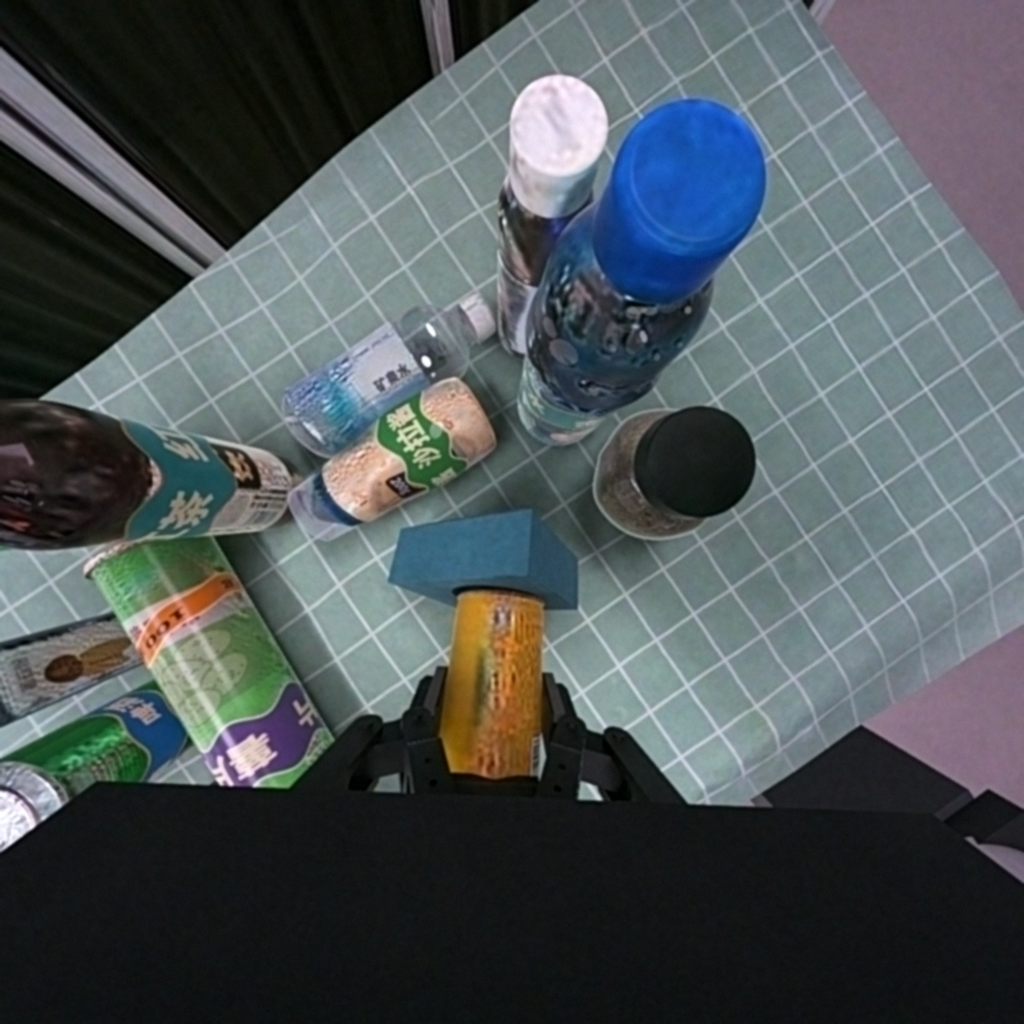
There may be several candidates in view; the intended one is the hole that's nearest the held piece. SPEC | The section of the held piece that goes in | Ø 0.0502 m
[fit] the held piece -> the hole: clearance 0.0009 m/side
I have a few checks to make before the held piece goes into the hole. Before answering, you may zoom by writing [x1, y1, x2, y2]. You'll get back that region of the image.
[350, 500, 660, 810]
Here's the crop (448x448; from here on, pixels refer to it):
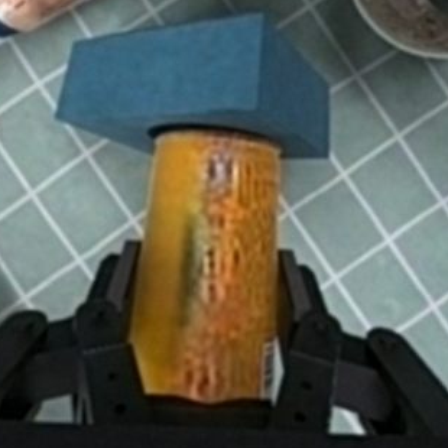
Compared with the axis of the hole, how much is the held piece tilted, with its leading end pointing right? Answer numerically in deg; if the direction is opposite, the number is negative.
-1.2
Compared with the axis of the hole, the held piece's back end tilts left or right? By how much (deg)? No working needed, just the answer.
1.2° right
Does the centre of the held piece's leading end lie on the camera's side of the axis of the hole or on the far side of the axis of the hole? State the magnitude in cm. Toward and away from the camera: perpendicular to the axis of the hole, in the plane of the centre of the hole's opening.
Hard to tell from this view: probably between 0.80 cm to the camera's side and 0.30 cm to the far side. A closer look or another angle would help.
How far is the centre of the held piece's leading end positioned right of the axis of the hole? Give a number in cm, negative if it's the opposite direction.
+0.31
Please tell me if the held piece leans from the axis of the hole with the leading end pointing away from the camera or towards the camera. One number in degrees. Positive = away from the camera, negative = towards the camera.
-0.9
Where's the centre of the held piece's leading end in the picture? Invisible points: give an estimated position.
(218, 144)
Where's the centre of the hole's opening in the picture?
(211, 140)
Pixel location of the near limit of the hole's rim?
(212, 124)
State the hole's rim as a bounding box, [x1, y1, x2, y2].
[146, 122, 275, 154]
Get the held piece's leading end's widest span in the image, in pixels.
125
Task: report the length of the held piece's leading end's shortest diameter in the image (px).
25
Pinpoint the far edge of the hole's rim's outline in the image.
(210, 152)
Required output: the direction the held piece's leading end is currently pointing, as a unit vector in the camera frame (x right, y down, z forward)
[0.07, -0.90, 0.43]
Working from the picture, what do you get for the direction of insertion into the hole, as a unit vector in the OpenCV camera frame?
[0.09, -0.89, 0.44]
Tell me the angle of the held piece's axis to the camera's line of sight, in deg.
79.1
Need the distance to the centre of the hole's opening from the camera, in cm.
20.5 cm
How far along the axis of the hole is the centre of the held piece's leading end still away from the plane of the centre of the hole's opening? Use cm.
0.14 cm
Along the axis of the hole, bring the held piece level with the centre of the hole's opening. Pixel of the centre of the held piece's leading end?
(218, 140)
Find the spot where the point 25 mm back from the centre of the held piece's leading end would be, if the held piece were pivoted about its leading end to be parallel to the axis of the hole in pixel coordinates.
(211, 210)
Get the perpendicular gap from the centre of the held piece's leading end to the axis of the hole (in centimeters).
0.31
